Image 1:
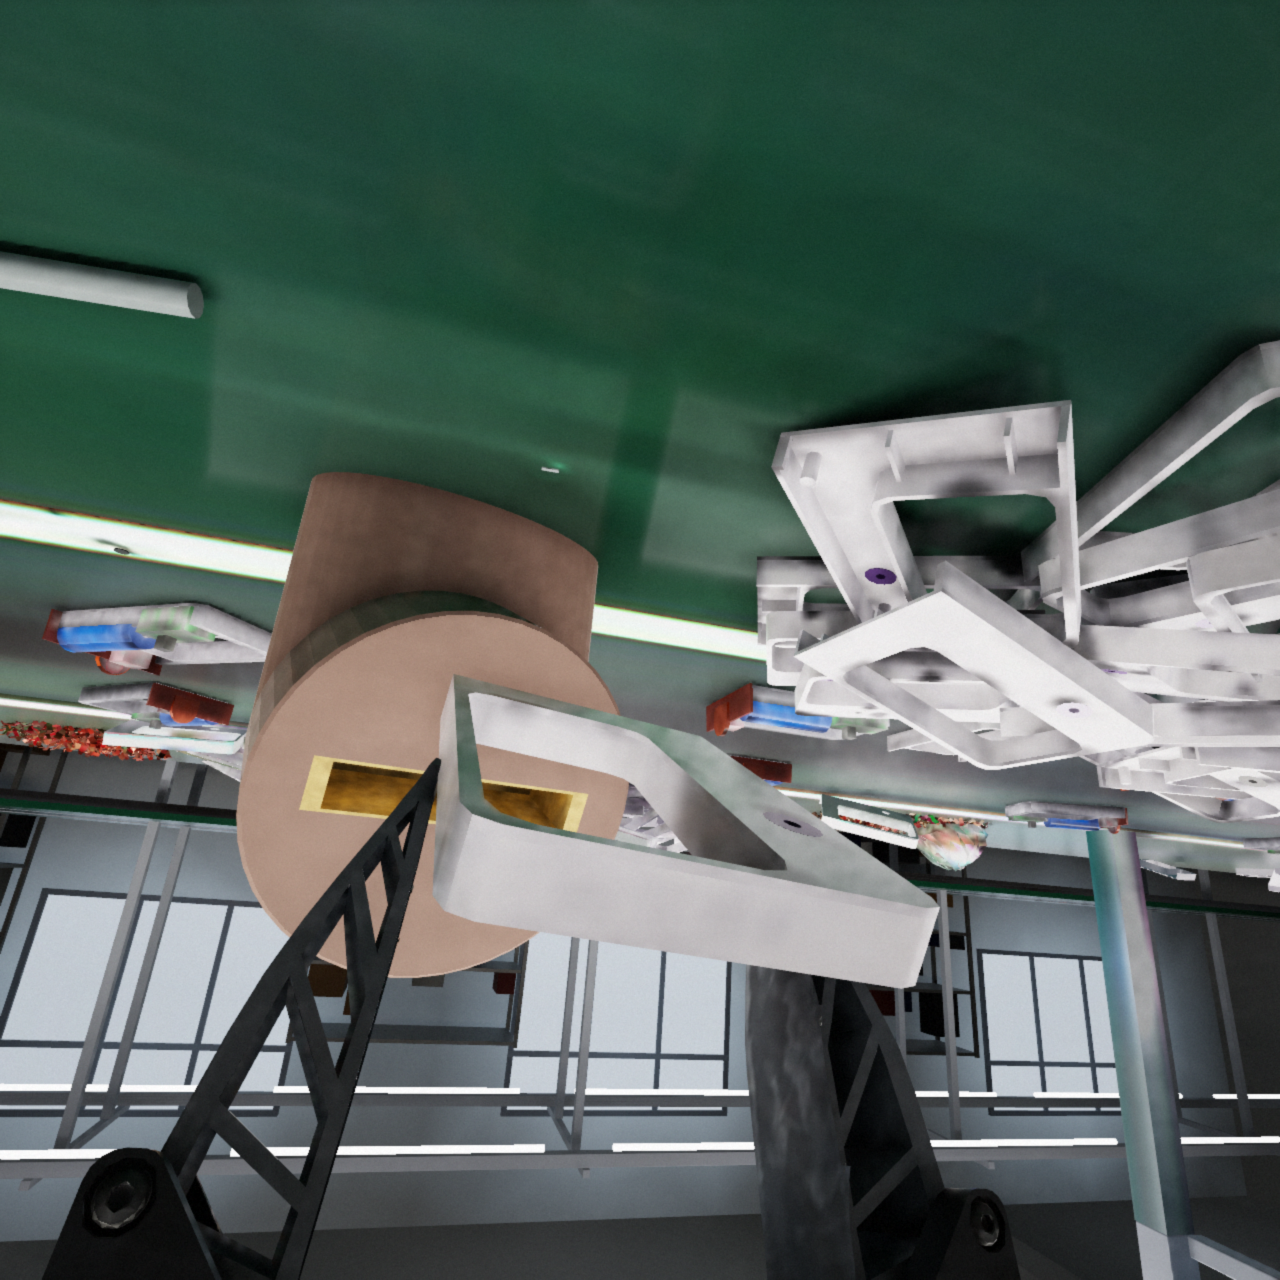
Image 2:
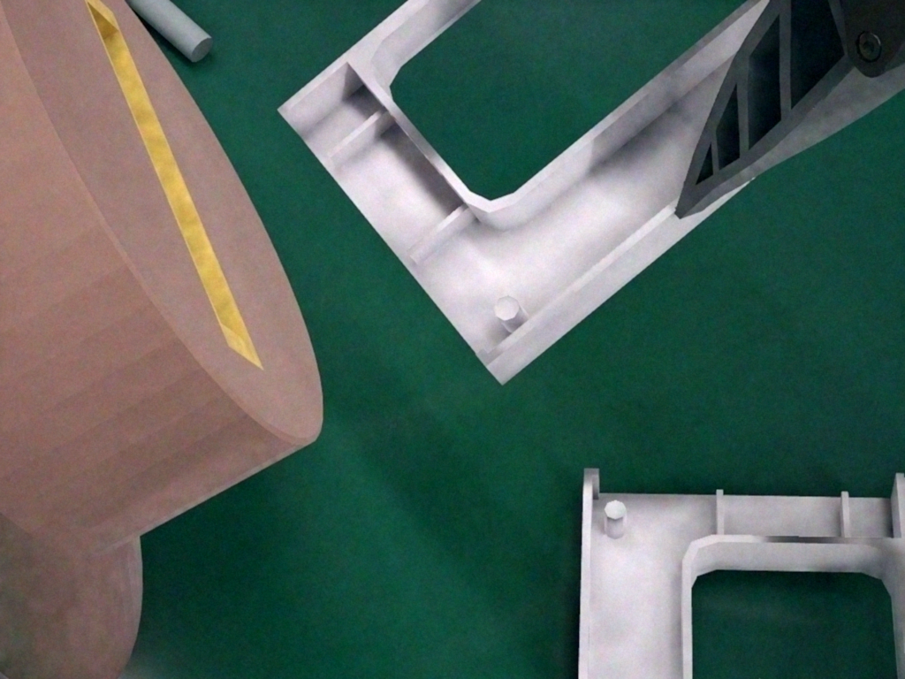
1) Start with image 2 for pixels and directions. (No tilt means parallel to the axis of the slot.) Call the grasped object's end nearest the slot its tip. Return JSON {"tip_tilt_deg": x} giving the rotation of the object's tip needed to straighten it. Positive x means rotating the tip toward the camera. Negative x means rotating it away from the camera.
{"tip_tilt_deg": -8}
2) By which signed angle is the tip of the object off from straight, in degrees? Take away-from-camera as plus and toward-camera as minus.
-8°
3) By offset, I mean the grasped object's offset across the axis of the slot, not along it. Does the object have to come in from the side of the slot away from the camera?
Yes
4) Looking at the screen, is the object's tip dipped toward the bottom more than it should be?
Yes
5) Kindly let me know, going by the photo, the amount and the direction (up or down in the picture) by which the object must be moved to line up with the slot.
Up, 29.1 mm
